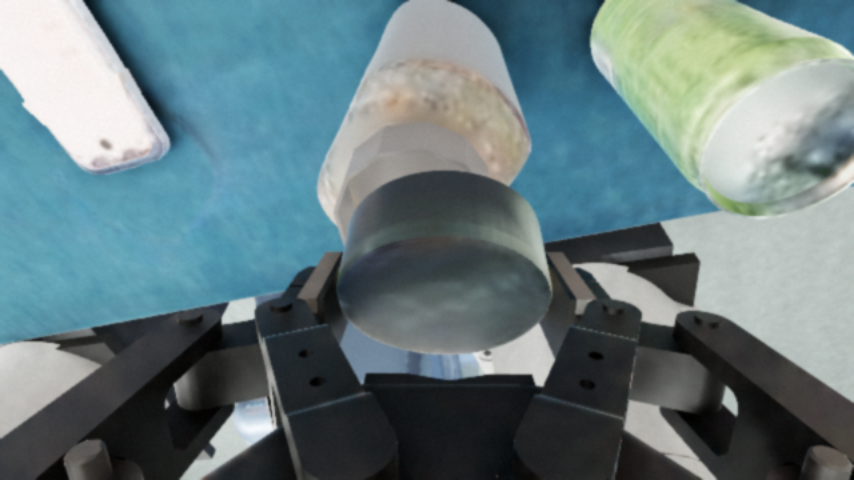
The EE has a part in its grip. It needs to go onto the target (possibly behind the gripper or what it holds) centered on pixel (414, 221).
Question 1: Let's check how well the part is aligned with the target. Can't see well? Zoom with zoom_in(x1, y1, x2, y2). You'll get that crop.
zoom_in(170, 10, 600, 440)
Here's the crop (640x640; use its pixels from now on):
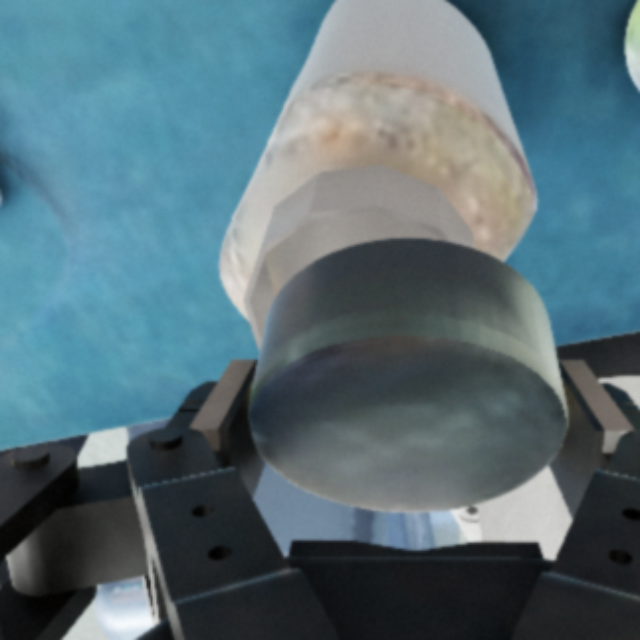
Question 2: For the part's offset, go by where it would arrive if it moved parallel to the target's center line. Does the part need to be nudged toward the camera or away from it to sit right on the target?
Away from it
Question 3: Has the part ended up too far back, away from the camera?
No
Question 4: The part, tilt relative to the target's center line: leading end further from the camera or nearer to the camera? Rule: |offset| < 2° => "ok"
Nearer
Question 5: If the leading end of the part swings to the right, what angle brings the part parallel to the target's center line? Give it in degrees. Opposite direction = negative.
1
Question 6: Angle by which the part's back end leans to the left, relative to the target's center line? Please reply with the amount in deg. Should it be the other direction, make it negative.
-1
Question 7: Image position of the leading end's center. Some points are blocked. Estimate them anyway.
[407, 345]
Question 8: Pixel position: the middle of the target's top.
[363, 314]
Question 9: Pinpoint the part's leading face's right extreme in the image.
[548, 350]
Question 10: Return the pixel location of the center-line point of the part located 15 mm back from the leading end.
[407, 401]
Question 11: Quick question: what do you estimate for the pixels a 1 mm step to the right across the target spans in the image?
4.3
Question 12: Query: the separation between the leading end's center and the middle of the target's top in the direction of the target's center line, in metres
0.012
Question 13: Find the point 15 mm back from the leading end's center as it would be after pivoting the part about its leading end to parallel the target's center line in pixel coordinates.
[406, 391]
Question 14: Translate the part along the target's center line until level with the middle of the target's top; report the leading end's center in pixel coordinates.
[407, 313]
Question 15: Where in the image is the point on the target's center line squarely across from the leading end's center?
[360, 346]
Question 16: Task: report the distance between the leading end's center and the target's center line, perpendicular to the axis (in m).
0.010
